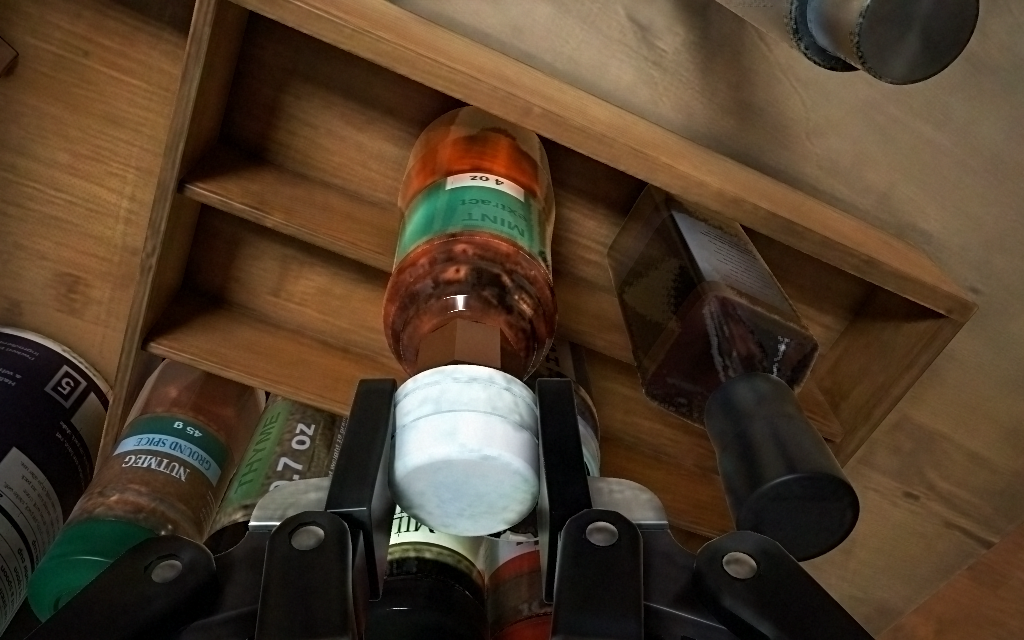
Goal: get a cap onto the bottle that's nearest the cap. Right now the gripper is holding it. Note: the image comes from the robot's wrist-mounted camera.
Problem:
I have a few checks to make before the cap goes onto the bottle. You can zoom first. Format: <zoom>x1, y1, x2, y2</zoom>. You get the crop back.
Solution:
<zoom>310, 270, 560, 520</zoom>
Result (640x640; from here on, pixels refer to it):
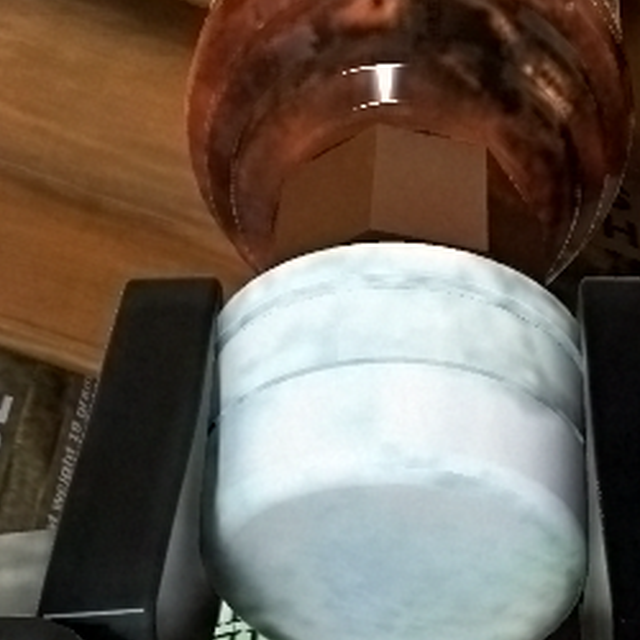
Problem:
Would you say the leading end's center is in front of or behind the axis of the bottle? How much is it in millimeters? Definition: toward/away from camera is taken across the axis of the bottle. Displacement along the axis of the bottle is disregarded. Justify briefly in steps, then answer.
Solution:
Leading end at (400,366), bottle at (398,354)
Gap along the axis ≈ 6.9 mm
Pushed straight on, it lands at (402,313)
Its miss has a component of 40.7 px toward the viewer
Scale that way ≈ 10.07 px/mm
Offset = 40.7 / 10.07 = 4.0 mm
Answer: 4.0 mm in front
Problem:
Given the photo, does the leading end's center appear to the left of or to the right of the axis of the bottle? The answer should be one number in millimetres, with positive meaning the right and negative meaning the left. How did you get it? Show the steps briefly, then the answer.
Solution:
Leading end at (400,366), bottle at (398,354)
Gap along the axis ≈ 6.9 mm
Pushed straight on, it lands at (402,313)
Its miss has a component of 2.6 px to the right
Scale that way ≈ 12.49 px/mm
Offset = 2.6 / 12.49 = 0.2 mm
Answer: 0.2
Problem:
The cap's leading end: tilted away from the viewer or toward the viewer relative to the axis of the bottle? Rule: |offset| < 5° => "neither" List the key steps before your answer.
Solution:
If it were straight, the cap would be seen about 37° from end-on
It's seen about 50° from end-on
Its rear end leans 50 - 37 = 13° away from the viewer, so its leading end points toward the viewer
Answer: Toward
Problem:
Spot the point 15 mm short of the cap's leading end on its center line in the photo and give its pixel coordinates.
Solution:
(394,529)
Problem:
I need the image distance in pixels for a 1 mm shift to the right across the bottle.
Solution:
12.4
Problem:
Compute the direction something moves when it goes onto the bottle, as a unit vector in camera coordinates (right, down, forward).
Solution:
[-0.02, -0.51, 0.86]
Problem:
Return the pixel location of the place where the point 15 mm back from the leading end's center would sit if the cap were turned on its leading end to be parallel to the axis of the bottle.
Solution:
(394,497)
